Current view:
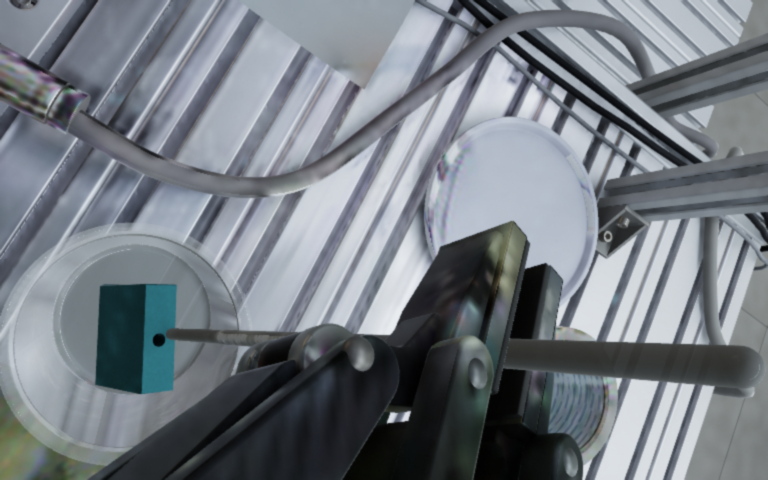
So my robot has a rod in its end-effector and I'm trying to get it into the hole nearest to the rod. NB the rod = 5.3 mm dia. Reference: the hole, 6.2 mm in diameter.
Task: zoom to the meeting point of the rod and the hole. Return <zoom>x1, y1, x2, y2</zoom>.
<zoom>140, 270, 240, 370</zoom>
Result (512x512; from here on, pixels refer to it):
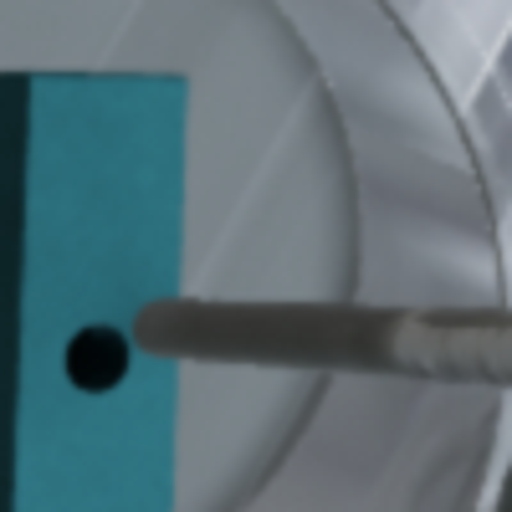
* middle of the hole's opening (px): x=97, y=358
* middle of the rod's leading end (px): x=154, y=327
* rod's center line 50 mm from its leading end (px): x=341, y=338
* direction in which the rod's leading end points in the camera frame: [-0.59, 0.11, 0.80]
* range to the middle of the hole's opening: 29.1 cm
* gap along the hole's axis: 1.3 mm
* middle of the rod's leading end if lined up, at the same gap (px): x=104, y=359
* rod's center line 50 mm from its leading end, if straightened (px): x=470, y=346
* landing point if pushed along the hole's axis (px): x=147, y=327

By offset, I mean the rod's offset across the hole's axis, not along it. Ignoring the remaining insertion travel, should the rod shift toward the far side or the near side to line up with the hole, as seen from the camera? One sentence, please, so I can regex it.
It should shift toward the near side.

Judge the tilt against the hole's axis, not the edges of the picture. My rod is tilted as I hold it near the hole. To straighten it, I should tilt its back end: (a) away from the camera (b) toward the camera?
a
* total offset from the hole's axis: 5.5 mm
